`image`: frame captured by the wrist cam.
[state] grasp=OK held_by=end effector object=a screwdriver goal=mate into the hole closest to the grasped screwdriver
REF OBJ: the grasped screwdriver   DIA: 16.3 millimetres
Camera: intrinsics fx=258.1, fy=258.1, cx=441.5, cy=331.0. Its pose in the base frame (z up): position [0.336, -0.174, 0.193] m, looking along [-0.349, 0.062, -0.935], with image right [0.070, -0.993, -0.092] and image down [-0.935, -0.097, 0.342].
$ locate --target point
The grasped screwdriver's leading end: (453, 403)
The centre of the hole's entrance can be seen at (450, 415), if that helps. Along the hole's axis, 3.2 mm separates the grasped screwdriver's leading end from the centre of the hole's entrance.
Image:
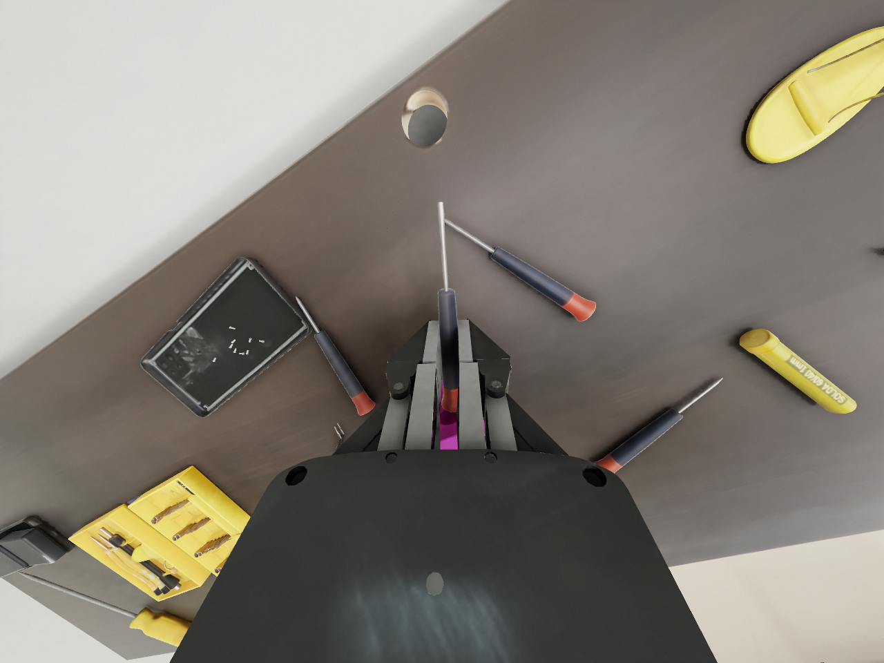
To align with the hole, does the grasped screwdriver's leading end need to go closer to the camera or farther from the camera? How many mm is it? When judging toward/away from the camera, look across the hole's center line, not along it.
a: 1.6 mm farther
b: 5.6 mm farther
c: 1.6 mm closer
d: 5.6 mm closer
d

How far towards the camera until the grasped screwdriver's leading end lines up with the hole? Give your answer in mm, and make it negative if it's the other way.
5.6

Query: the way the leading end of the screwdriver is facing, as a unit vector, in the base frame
[-0.98, -0.12, -0.18]

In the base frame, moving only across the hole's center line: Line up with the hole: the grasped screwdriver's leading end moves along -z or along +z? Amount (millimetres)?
6.8 mm +z

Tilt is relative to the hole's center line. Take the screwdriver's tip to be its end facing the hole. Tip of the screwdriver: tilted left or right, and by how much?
Left by 15°

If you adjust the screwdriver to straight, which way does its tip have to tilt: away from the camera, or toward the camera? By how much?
Toward the camera, 16 degrees

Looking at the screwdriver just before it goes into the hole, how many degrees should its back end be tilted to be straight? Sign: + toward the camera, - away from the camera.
-16°

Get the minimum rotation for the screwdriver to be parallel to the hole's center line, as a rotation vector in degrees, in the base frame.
[-5, 9, 19]
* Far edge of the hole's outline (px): (447, 408)
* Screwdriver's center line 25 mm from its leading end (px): (451, 374)
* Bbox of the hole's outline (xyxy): [438, 405, 464, 425]
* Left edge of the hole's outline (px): (438, 421)
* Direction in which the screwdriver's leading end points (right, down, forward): [0.07, 0.86, 0.50]
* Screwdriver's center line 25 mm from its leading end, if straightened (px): (439, 372)
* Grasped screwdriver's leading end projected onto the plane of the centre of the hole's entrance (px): (455, 407)
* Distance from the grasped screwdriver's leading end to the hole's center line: 7.4 mm
